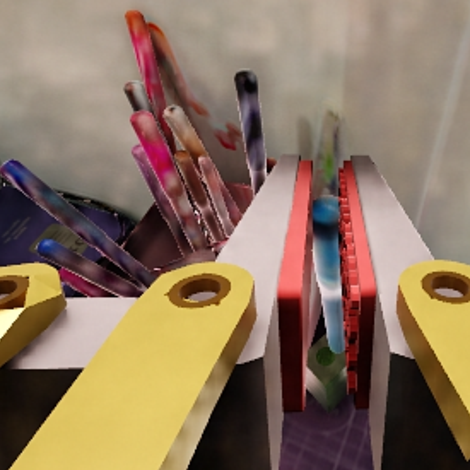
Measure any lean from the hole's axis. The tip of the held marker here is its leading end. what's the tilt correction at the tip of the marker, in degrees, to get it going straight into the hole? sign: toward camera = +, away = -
+5°
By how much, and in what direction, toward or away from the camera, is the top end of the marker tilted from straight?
5° toward the camera
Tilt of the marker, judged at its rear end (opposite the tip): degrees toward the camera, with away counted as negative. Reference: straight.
5°
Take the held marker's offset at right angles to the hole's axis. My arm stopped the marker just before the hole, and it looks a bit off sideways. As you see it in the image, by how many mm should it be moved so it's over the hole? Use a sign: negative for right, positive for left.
+6.6 mm
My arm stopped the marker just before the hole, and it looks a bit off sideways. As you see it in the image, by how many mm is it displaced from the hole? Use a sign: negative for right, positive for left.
-6.6 mm
